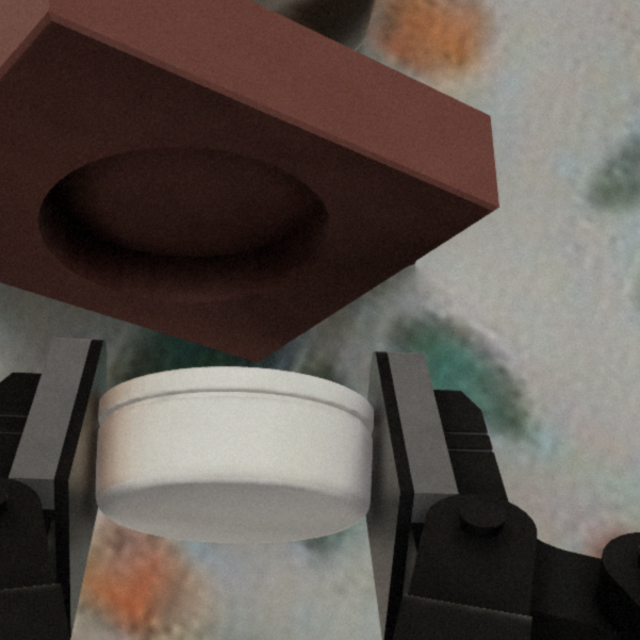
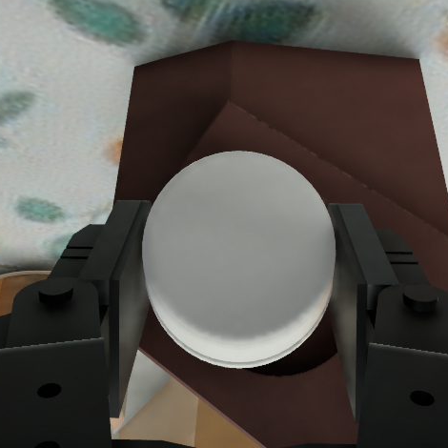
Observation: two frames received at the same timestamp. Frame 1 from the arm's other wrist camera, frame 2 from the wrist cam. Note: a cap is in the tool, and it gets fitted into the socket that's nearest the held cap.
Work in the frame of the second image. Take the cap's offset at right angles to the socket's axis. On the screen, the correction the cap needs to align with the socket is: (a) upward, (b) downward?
(a) upward

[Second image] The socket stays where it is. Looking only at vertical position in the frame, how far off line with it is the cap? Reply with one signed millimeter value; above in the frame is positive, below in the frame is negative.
-3.5 mm

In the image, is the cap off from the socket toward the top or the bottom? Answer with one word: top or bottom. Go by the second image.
bottom

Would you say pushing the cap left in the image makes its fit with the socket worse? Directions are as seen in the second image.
Yes

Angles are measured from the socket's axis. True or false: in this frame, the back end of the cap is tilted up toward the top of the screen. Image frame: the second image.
True
